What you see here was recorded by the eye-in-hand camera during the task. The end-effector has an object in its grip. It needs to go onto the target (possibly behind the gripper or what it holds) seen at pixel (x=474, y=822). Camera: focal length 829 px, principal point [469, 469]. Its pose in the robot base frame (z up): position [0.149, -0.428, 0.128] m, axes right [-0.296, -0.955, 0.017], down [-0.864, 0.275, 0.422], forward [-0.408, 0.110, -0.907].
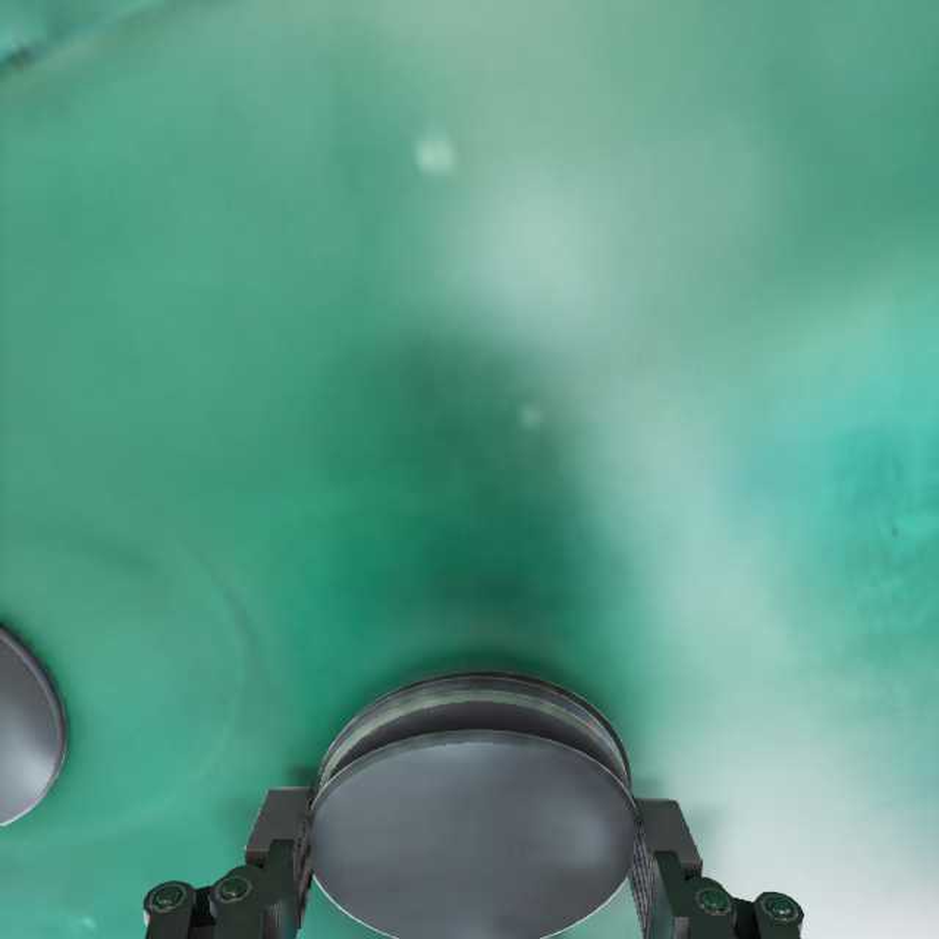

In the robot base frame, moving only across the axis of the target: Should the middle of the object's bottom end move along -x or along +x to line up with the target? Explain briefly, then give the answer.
Move right ≈ 0.5 mm, along [-0.27, -0.96, 0.00]
Move to the far side ≈ 2.8 mm, along [-0.96, 0.27, 0.00]
x: 0.5 × -0.27 + 2.8 × -0.96 = -2.8 mm
Answer: -x
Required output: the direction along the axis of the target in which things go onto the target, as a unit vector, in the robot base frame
[0.00, 0.00, -1.00]
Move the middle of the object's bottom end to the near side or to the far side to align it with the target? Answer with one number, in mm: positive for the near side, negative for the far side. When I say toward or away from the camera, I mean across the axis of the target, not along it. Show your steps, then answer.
Leading end at [472, 841], target at [474, 822]
Gap along the axis ≈ 7.0 mm
Pushed straight on, it lands at [471, 812]
Its miss has a component of 10.2 px to the near side
Scale that way ≈ 3.66 px/mm
Offset = 10.2 / 3.66 = 2.8 mm
Answer: -2.8
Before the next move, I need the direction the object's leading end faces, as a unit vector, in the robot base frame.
[0.10, -0.03, -0.99]
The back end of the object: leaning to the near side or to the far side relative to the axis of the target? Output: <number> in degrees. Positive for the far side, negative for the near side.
+6
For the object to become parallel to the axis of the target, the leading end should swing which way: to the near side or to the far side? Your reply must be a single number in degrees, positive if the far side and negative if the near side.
+6
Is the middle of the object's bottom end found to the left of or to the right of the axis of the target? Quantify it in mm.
0.5 mm left
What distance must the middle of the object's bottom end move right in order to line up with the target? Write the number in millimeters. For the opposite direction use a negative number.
+0.5
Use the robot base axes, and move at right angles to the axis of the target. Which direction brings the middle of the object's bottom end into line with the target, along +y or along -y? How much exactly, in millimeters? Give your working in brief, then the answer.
Move right ≈ 0.5 mm, along [-0.27, -0.96, 0.00]
Move to the far side ≈ 2.8 mm, along [-0.96, 0.27, 0.00]
y: 0.5 × -0.96 + 2.8 × 0.27 = 0.3 mm
Answer: 0.3 mm +y
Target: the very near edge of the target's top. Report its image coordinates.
[471, 696]
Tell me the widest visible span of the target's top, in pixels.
317
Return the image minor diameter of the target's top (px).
231
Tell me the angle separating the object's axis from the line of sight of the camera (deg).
55
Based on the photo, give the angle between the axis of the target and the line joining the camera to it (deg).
48
